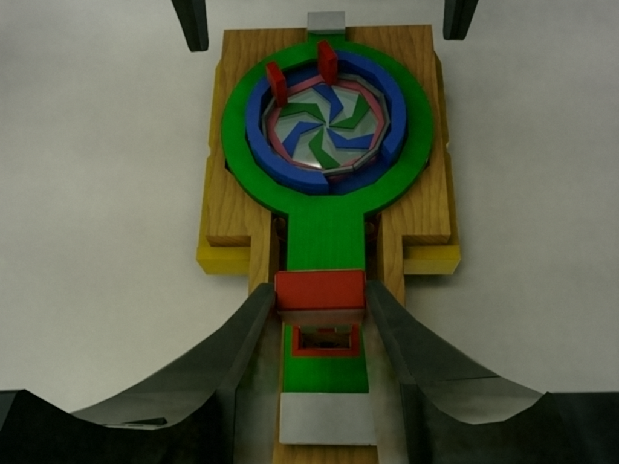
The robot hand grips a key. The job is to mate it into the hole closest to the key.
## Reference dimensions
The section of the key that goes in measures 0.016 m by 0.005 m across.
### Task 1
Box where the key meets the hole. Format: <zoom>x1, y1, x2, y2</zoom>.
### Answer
<zoom>280, 260, 400, 380</zoom>
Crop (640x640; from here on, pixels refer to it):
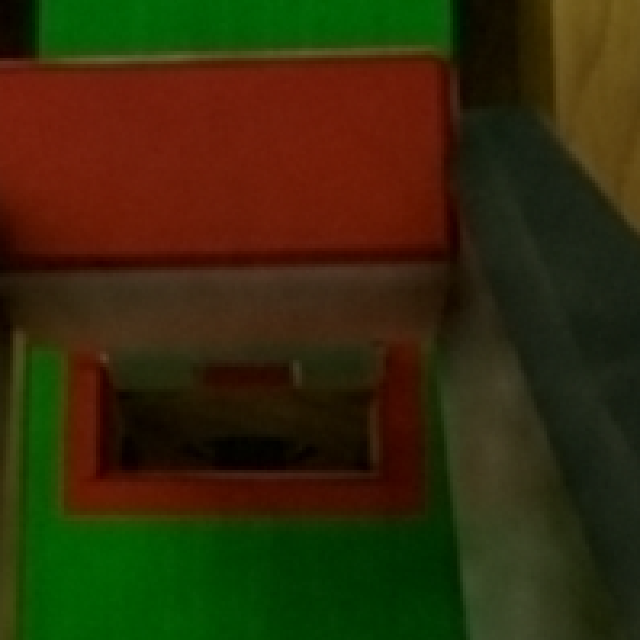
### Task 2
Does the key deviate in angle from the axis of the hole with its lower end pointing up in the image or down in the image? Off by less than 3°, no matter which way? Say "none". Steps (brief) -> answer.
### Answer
Lower end at (249, 358)
50 mm back along its center line: (217, 167)
If it were straight, that would be at (226, 102)
The difference has a component of 64.0 px down in the image
At about 20.88 px/mm, that's 64.0 / 20.88 = 3.1 mm
Its rear end leans asin(3.1 / 50) = 4° that way, so its lower end points up in the image
Answer: Up
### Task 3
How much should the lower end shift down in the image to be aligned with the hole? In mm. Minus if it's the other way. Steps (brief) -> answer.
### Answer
Lower end at (249, 358), hole at (243, 422)
Gap along the axis ≈ 7.0 mm
Pushed straight in, it lands at (252, 384)
Its miss has a component of 37.6 px up in the image
Scale that way ≈ 15.66 px/mm
Offset = 37.6 / 15.66 = 2.4 mm
Answer: 2.4
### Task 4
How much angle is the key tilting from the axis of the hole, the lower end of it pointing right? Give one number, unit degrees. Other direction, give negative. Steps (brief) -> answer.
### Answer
Lower end at (249, 358)
50 mm back along its center line: (217, 167)
If it were straight, that would be at (226, 102)
The difference has a component of 9.9 px left
At about 21.81 px/mm, that's 9.9 / 21.81 = 0.5 mm
Its rear end leans asin(0.5 / 50) = 1° that way, so its lower end points right
Answer: 1
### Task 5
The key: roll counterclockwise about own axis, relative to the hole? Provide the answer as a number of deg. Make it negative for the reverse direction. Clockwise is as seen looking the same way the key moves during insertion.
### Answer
1
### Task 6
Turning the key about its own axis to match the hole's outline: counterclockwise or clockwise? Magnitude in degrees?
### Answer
1° clockwise
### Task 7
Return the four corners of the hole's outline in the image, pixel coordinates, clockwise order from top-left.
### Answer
(106, 370), (381, 371), (383, 474), (104, 473)
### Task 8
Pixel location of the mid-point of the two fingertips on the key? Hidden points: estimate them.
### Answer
(218, 87)
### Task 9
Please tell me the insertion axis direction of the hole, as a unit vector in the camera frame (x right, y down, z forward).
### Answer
[0.05, 0.39, 0.92]
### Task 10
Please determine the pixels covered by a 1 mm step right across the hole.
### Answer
15.8
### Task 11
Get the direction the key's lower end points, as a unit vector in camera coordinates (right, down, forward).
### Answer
[0.06, 0.33, 0.94]
